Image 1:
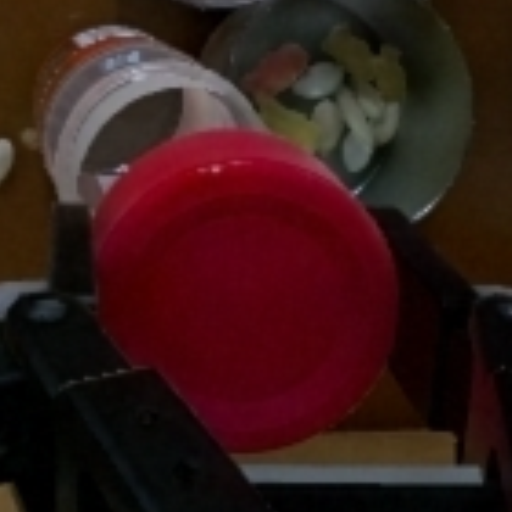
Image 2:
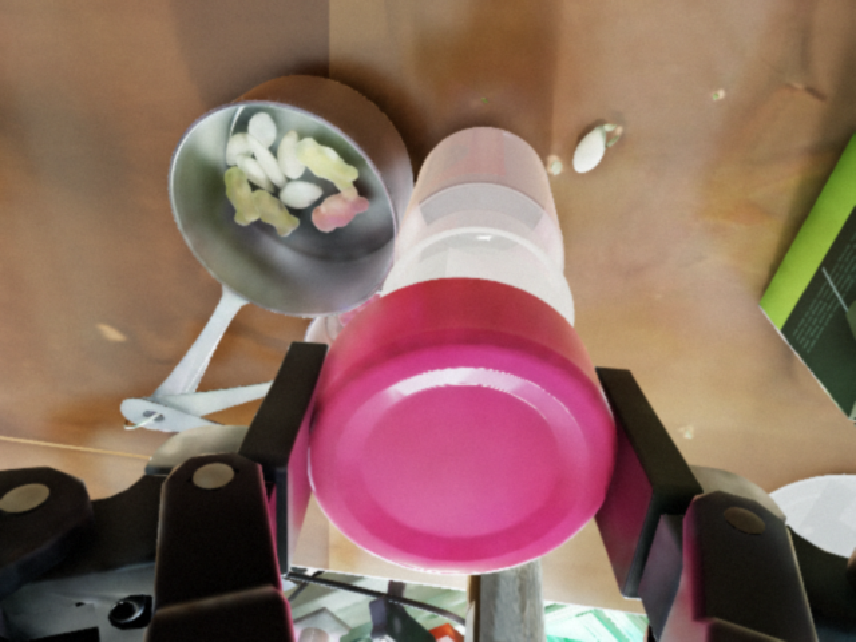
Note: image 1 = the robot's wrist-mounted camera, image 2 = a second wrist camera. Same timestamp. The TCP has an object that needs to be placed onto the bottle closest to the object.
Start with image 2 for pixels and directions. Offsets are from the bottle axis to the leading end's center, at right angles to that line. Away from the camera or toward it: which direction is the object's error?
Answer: Toward the camera.
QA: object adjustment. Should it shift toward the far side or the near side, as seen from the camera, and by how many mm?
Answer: Far side, 8 mm
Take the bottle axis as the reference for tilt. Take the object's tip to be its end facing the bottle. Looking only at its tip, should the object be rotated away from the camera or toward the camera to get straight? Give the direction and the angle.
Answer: Toward the camera, 3°
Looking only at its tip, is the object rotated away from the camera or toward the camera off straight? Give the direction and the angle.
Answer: Away from the camera, 3°
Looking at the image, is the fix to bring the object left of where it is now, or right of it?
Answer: The fix is to bring it right.
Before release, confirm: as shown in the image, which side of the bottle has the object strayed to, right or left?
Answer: Left
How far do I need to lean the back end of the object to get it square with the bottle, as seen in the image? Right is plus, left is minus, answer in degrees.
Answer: -5°
